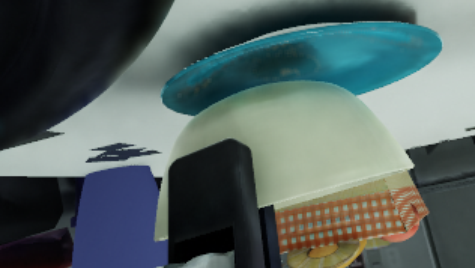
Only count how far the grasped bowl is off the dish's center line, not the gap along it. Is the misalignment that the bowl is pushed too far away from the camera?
No
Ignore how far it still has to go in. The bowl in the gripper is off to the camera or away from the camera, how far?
To the camera, 6.6 mm.
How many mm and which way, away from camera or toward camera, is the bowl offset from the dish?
6.6 mm toward the camera.
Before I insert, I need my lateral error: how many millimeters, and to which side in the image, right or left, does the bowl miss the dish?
16.3 mm, left
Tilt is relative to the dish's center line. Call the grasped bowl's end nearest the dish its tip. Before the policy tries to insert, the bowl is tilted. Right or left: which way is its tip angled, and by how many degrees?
Left, 5 degrees
